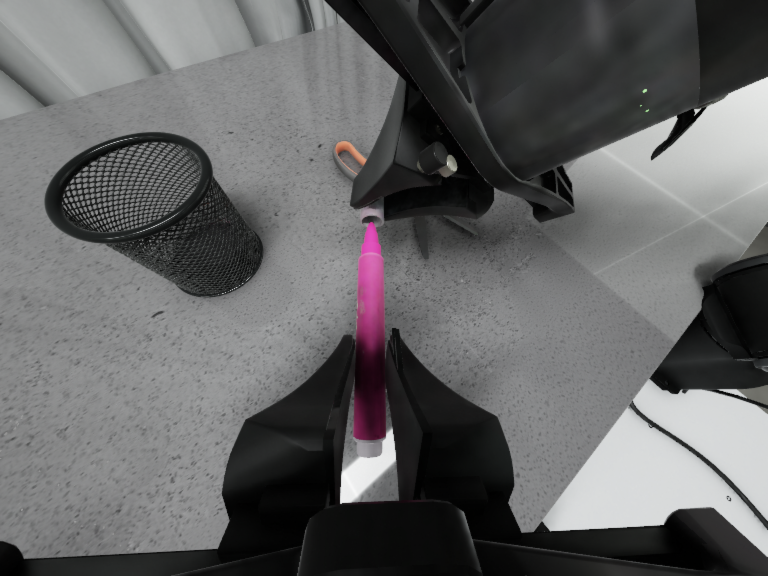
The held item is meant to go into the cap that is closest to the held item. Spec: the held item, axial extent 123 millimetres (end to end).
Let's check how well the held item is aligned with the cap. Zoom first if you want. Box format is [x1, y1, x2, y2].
[310, 190, 410, 290]
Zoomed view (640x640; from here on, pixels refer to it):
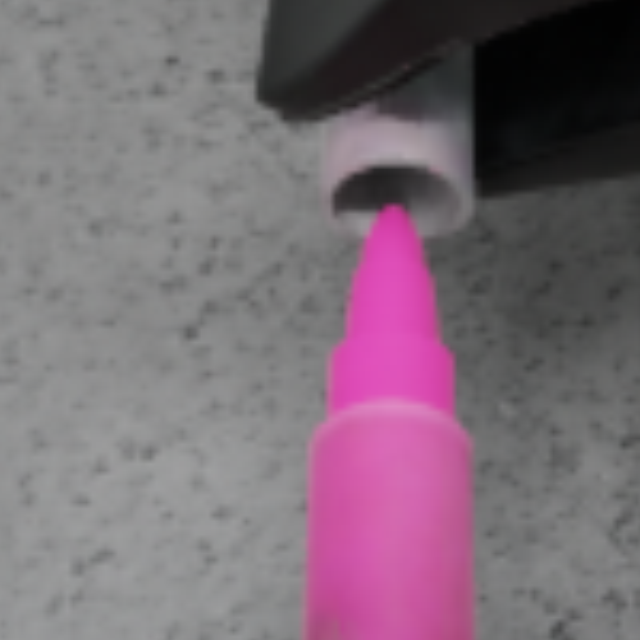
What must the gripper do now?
It's lined up and straight, so push it straight in.
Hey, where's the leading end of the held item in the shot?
(393, 208)
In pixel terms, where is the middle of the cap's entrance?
(395, 204)
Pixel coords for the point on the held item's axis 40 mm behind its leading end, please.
(390, 591)
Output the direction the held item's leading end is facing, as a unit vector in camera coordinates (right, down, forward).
[-0.01, -0.94, 0.35]
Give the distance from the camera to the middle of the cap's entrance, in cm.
15.9 cm
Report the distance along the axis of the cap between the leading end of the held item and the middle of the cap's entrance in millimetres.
0.6 mm
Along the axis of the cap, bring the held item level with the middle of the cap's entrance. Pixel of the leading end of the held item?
(393, 202)
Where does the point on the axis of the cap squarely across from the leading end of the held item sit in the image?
(395, 209)
